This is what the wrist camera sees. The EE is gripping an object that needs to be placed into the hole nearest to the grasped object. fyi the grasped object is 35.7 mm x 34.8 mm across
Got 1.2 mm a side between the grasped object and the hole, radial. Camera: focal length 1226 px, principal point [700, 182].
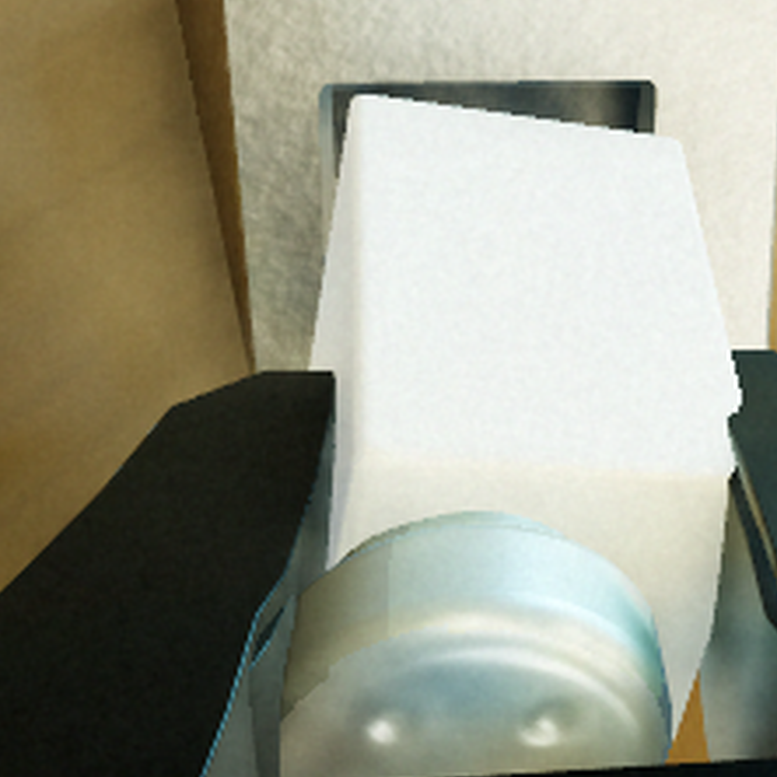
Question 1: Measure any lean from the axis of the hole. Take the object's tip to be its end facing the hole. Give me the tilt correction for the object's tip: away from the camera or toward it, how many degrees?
Away from the camera, 8°
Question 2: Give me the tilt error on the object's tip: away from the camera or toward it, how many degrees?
Toward the camera, 8°
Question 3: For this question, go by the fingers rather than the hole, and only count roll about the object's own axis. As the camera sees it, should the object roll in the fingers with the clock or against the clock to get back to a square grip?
against the clock
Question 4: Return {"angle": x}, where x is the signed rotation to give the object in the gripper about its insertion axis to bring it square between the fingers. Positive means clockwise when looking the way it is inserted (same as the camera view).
{"angle": -9}
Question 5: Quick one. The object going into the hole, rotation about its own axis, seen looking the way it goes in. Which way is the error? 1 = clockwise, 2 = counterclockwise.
1
